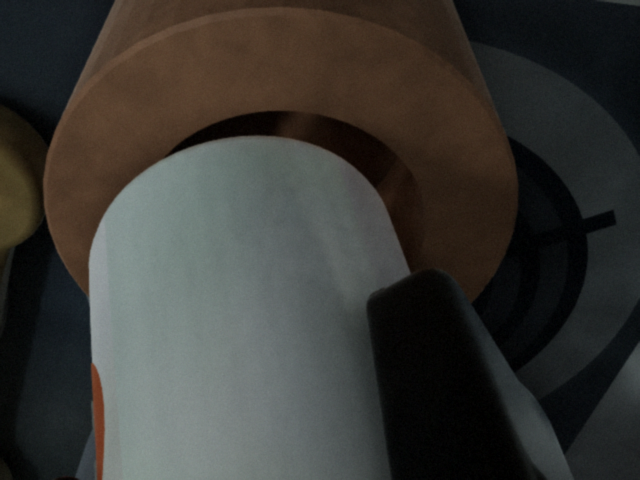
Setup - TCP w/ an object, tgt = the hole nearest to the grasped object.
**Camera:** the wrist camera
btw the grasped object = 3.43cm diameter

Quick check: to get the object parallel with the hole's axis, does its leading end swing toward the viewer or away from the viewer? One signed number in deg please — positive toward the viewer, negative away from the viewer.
1

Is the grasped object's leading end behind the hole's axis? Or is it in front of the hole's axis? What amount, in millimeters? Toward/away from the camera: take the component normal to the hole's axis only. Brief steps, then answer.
Leading end at (244, 252), hole at (284, 233)
Gap along the axis ≈ 5.4 mm
Pushed straight in, it lands at (246, 222)
Its miss has a component of 9.2 px toward the viewer
Scale that way ≈ 6.15 px/mm
Offset = 9.2 / 6.15 = 1.5 mm
Final answer: 1.5 mm in front

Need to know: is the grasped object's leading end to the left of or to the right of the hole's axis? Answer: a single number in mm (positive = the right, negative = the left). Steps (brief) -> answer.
Leading end at (244, 252), hole at (284, 233)
Gap along the axis ≈ 5.4 mm
Pushed straight in, it lands at (246, 222)
Its miss has a component of 38.1 px to the left
Scale that way ≈ 8.12 px/mm
Offset = 38.1 / 8.12 = 4.7 mm
Final answer: -4.7

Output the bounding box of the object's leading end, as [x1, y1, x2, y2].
[91, 128, 383, 349]

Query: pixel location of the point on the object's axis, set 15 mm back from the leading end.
(263, 350)

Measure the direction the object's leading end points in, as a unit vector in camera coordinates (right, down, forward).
[-0.21, -0.65, 0.73]

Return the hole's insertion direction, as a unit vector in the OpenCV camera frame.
[-0.03, -0.66, 0.75]

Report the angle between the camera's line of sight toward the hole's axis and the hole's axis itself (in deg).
41

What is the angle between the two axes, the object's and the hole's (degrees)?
11
